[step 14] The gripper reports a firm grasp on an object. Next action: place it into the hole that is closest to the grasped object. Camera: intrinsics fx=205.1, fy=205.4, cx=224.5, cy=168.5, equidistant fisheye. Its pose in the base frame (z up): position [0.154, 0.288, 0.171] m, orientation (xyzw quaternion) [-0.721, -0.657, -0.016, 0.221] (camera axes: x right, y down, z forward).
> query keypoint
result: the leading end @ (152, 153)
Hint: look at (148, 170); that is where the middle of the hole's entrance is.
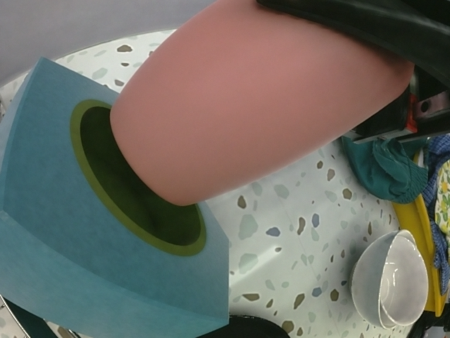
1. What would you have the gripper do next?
Tilt the object's tail end 3 degrees up in the image and 2 degrees farther from the camera, pivoting on its leading end. Shift the object 3.9 mm down in the image and 7.8 mm closer to the camera. Then push it straight in.
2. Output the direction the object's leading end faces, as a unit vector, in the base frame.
[0.39, -0.77, -0.51]
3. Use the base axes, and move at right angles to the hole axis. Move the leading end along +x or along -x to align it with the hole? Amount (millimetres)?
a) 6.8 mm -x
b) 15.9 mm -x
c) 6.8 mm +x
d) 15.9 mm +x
c
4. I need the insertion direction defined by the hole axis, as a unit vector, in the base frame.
[0.45, -0.75, -0.49]
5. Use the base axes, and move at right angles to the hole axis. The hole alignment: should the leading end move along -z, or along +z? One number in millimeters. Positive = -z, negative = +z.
-5.4
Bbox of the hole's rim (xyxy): [80, 106, 200, 245]
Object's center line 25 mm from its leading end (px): (201, 117)
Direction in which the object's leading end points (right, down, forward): [-0.83, 0.55, 0.09]
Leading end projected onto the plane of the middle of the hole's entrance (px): (146, 158)
